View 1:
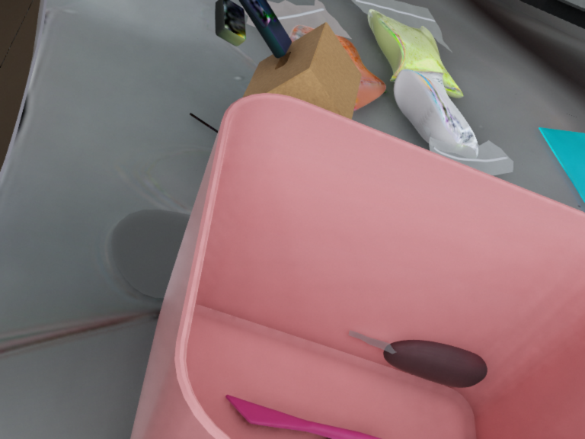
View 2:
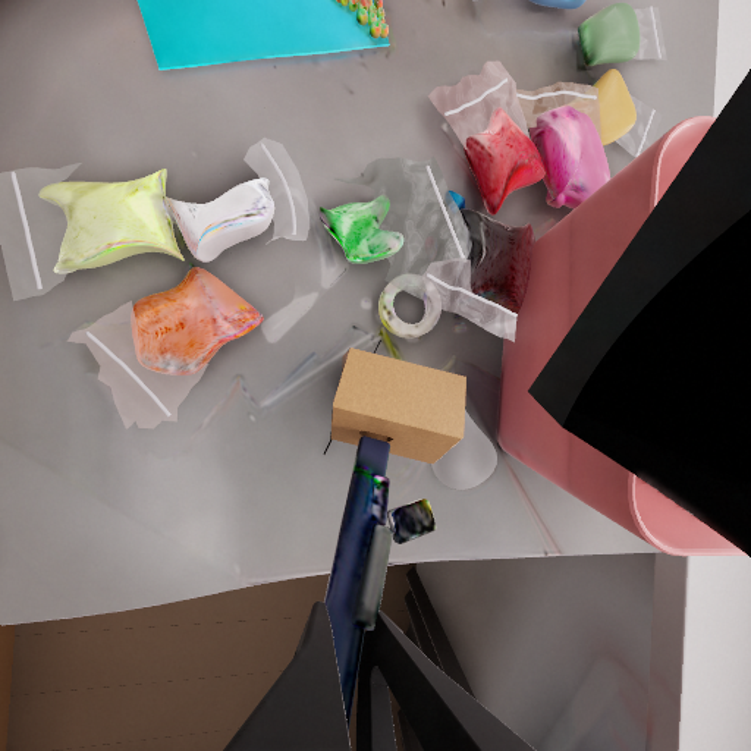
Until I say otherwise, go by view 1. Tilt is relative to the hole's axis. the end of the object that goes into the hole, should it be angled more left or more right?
right
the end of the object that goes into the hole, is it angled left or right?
left
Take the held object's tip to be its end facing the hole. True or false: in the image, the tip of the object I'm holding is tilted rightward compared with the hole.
False
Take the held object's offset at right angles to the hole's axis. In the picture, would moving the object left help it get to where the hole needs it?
Yes
